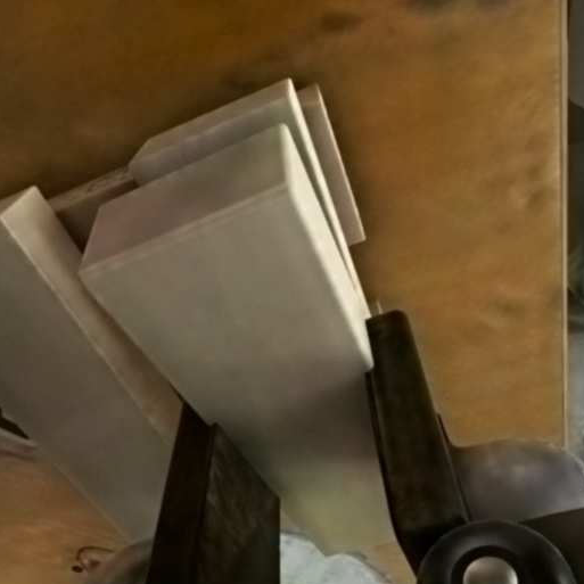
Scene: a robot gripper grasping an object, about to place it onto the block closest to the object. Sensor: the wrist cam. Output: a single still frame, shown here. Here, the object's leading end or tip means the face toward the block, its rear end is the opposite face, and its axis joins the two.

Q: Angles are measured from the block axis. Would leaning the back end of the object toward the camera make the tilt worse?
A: No

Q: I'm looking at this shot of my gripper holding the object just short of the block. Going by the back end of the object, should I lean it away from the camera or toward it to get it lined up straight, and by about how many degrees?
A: Toward the camera, 10.0°

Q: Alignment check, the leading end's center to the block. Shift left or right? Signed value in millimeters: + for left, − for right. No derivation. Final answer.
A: 0.6

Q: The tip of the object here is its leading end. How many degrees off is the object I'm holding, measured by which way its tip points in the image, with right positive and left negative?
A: -3.0°

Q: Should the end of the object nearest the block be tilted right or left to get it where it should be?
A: right

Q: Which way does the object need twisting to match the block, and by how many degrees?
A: Clockwise, 1.9°

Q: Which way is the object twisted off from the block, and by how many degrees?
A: Counterclockwise, 1.9°

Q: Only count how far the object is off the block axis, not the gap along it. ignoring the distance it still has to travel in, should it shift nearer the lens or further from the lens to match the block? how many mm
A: further from the lens, 0.6 mm

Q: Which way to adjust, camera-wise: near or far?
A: Far.
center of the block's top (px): (302, 349)
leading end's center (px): (307, 370)
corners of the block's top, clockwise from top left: (122, 163), (291, 91), (420, 470), (309, 500)
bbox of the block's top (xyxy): [122, 91, 420, 500]
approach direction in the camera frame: [-0.02, -0.62, 0.78]
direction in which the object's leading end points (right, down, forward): [-0.08, -0.75, 0.66]
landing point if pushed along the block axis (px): (306, 346)
